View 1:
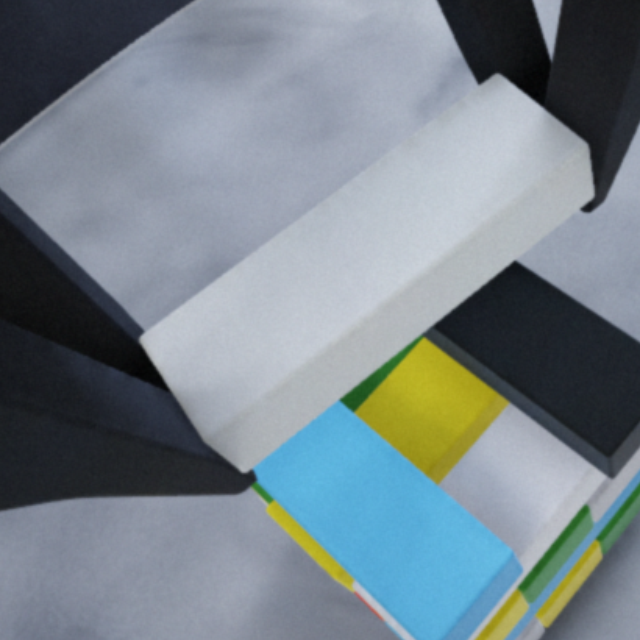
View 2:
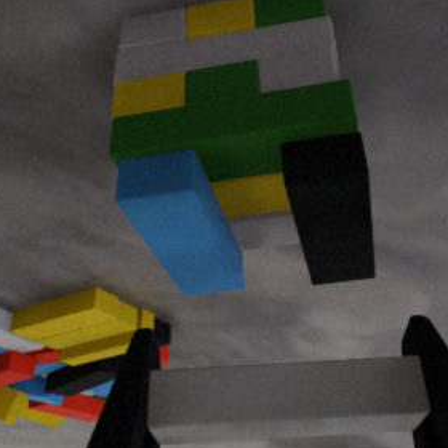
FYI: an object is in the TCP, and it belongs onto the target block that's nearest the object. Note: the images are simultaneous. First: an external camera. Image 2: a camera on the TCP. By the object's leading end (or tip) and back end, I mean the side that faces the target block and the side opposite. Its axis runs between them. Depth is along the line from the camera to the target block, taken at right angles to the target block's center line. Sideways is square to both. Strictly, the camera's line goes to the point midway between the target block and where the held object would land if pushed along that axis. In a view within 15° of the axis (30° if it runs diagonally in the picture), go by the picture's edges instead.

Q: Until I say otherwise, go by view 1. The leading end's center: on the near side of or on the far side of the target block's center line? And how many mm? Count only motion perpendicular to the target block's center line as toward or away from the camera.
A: near side, 3.6 mm
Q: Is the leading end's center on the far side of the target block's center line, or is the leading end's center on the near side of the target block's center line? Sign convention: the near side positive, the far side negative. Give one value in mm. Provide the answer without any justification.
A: 3.6
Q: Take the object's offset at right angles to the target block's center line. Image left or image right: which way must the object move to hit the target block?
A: Image left
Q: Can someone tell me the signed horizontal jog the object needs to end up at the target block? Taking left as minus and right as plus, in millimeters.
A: -4.0 mm
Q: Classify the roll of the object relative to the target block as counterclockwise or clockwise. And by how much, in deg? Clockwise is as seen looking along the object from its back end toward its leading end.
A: clockwise, 9.2°
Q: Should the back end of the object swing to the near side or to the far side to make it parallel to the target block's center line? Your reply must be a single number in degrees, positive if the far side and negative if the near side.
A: 0.0
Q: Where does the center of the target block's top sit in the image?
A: (421, 404)
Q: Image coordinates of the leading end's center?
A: (389, 286)
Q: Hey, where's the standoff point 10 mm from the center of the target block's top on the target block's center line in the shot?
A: (405, 378)
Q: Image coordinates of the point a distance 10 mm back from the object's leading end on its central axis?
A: (364, 240)
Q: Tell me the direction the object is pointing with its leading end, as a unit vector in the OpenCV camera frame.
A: [0.20, 0.51, 0.84]
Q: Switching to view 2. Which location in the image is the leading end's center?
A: (283, 374)
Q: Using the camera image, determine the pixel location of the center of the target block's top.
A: (255, 197)
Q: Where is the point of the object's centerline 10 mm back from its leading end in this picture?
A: (287, 428)
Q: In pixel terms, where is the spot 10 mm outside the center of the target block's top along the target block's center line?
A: (258, 236)
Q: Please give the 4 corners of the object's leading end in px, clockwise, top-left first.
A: (148, 369), (419, 354), (404, 378), (160, 391)
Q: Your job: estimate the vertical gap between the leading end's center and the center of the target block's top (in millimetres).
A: 38.2 mm
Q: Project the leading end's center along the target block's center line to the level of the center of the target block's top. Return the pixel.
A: (270, 205)
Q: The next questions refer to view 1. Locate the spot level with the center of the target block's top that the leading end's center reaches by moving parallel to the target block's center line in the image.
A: (454, 410)
